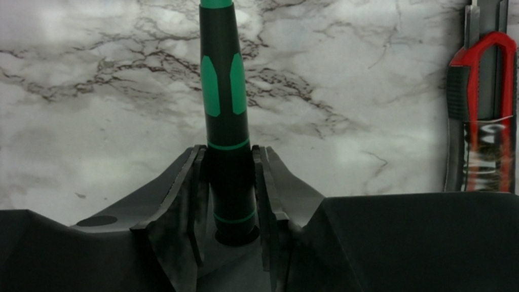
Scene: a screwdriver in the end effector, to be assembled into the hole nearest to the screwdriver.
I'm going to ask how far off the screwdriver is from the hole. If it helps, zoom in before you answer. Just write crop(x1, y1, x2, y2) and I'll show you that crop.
crop(110, 62, 340, 292)
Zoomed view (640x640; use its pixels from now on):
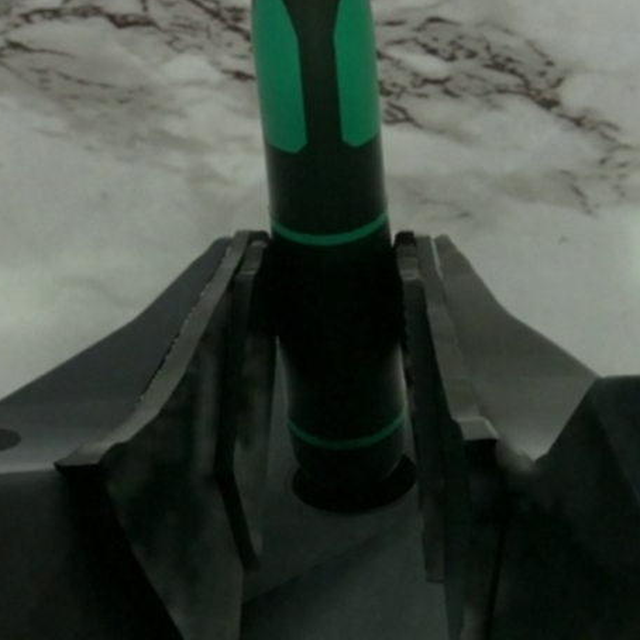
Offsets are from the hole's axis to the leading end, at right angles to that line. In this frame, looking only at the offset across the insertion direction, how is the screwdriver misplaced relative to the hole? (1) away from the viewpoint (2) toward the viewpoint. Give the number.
1
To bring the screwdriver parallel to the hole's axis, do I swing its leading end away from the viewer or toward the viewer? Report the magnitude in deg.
Toward, 17°
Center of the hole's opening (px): [354, 476]
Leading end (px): [350, 455]
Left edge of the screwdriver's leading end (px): [298, 460]
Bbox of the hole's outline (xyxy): [291, 445, 417, 512]
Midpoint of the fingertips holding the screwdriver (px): [330, 235]
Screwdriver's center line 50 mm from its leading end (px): [327, 197]
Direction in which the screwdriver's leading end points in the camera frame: [0.03, 0.82, 0.57]
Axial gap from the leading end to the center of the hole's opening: 2 mm
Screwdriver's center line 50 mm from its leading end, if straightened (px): [324, 156]
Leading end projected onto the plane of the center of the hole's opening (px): [351, 467]
